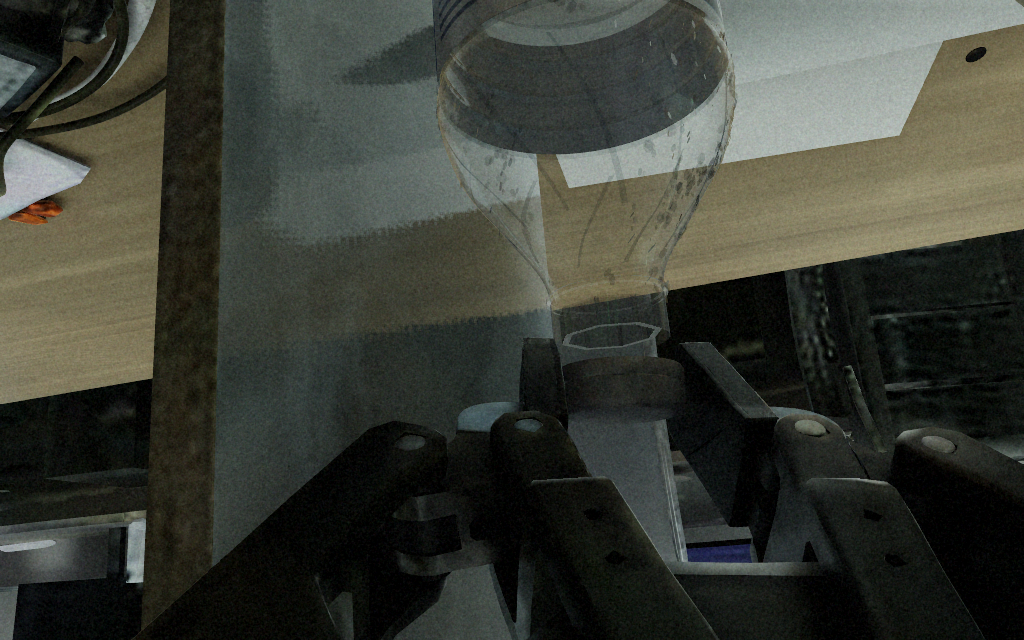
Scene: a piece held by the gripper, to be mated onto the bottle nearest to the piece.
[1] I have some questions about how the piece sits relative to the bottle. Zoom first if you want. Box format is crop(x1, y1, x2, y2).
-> crop(480, 250, 710, 480)
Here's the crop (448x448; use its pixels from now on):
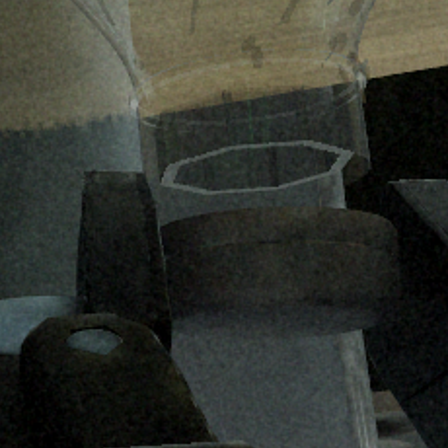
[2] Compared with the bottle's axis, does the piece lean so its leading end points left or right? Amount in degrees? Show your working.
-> Leading end at (270, 233)
10 mm back along its center line: (275, 327)
If it were straight, that would be at (282, 326)
The difference has a component of 6.4 px left
At about 9.6 px/mm, that's 6.4 / 9.6 = 0.7 mm
Its tail end leans asin(0.7 / 10) = 4° that way, so its leading end points right
Final answer: 4° right
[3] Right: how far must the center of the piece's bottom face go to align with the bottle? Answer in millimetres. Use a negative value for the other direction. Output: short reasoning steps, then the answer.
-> Leading end at (270, 233), bottle at (255, 169)
Gap along the axis ≈ 6.7 mm
Pushed straight on, it lands at (263, 173)
Its miss has a component of 7.1 px right
Scale that way ≈ 9.39 px/mm
Offset = 7.1 / 9.39 = 0.8 mm
Final answer: -0.8
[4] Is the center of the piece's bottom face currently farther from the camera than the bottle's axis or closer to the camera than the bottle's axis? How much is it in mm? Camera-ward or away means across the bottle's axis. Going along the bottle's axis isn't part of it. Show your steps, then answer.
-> Leading end at (270, 233), bottle at (255, 169)
Gap along the axis ≈ 6.7 mm
Pushed straight on, it lands at (263, 173)
Its miss has a component of 5.4 px farther from the camera
Scale that way ≈ 2.31 px/mm
Offset = 5.4 / 2.31 = 2.3 mm
Final answer: 2.3 mm farther
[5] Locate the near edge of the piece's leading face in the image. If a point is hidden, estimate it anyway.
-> (267, 205)
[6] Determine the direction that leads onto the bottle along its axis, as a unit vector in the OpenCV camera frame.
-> [-0.08, -0.96, 0.28]
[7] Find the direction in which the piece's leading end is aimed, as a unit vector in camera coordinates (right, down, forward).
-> [-0.02, -0.96, 0.27]
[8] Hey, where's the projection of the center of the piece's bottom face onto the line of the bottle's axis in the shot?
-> (262, 230)
